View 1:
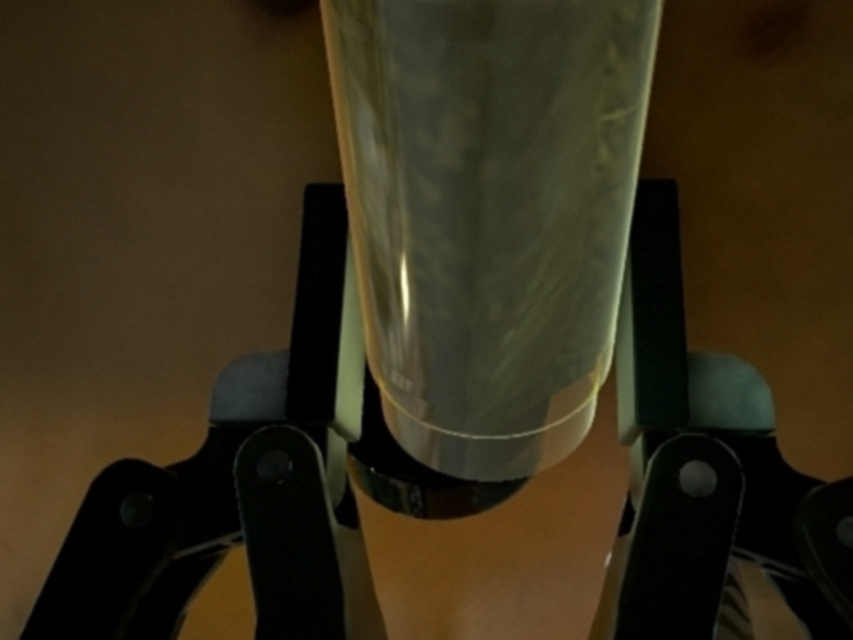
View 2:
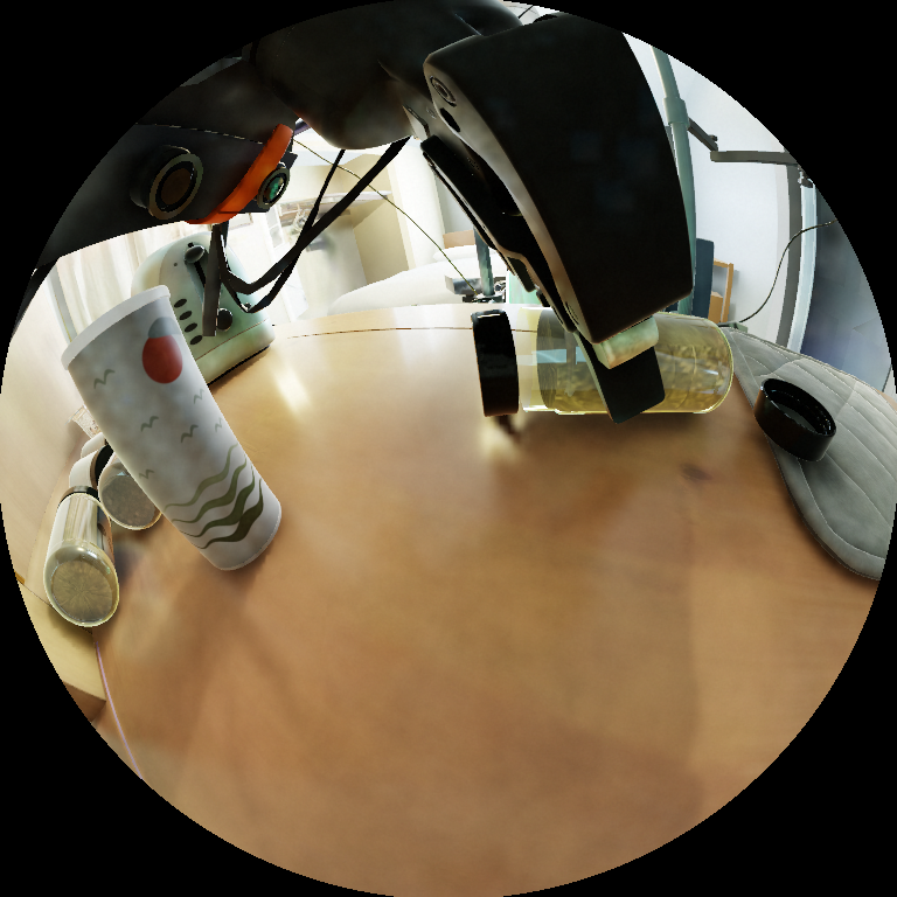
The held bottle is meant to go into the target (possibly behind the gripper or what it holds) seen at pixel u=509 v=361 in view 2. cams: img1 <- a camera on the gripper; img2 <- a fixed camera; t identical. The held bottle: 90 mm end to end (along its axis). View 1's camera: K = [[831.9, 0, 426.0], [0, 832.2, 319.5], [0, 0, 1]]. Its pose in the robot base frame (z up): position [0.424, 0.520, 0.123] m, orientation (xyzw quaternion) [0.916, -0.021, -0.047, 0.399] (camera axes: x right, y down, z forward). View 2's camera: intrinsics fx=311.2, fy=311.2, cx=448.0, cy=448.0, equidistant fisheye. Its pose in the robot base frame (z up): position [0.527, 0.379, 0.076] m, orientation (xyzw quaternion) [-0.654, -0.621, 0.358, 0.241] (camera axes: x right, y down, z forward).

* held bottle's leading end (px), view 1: (487, 394)
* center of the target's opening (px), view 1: (437, 387)
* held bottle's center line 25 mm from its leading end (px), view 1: (488, 293)
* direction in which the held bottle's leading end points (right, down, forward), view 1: [0.05, 0.73, 0.68]
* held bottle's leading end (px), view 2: (522, 359)
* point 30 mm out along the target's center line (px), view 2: (578, 355)
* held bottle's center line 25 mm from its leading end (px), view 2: (584, 358)
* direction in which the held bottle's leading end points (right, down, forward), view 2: [-0.99, 0.04, 0.10]
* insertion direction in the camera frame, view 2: [-0.99, 0.11, 0.12]
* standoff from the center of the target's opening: 3.8 mm
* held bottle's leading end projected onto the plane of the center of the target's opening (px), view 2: (513, 360)
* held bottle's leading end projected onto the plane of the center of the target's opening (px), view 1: (488, 406)
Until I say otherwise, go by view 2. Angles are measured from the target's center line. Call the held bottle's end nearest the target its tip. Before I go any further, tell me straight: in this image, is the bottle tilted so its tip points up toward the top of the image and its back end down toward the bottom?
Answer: Yes
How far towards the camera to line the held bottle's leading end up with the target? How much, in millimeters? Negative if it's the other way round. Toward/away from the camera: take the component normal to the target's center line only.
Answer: -11.1
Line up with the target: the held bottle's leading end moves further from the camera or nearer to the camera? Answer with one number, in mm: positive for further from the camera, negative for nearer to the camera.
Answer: 11.1
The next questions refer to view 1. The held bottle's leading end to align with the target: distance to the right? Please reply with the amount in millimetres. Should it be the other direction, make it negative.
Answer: -9.4
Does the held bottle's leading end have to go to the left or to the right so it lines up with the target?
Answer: left
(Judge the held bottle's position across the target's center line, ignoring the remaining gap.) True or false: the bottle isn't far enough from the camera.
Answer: True
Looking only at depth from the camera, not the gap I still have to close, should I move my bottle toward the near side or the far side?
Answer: Toward the far side.
